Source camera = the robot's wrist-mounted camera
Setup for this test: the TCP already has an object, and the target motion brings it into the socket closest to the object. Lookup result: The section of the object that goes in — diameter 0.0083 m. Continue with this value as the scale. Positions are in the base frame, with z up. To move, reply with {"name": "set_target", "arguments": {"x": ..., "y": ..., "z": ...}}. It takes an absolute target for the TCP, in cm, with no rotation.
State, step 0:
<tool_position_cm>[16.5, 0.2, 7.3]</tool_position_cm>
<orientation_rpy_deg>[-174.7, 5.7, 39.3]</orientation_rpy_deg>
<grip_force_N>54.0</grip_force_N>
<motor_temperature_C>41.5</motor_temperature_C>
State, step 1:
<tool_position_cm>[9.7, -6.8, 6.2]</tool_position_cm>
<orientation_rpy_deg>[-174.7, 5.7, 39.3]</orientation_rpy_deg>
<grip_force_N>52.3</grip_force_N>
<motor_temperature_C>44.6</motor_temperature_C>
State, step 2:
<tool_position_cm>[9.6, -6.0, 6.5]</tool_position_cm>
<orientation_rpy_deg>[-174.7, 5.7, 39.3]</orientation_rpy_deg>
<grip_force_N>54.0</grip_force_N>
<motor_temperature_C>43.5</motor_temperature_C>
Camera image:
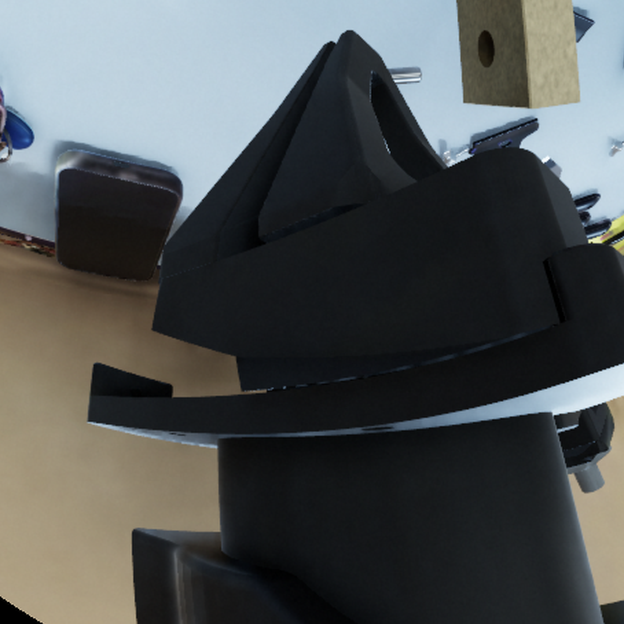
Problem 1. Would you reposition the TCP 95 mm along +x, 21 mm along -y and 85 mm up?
{"name": "set_target", "arguments": {"x": 19.1, "y": -8.1, "z": 15.0}}
